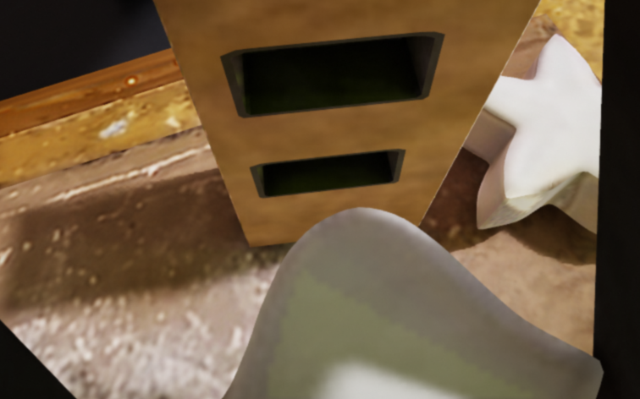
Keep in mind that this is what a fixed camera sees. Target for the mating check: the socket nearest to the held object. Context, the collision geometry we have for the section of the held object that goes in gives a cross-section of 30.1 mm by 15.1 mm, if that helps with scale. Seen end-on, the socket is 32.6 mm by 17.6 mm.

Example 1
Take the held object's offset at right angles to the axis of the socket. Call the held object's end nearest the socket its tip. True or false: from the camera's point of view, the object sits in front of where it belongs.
True
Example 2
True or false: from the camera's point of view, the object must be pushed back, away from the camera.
True
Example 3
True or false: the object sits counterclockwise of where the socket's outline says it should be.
True.
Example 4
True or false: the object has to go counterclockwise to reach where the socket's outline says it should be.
False.
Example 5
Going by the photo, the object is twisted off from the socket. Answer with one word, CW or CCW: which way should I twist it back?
CW
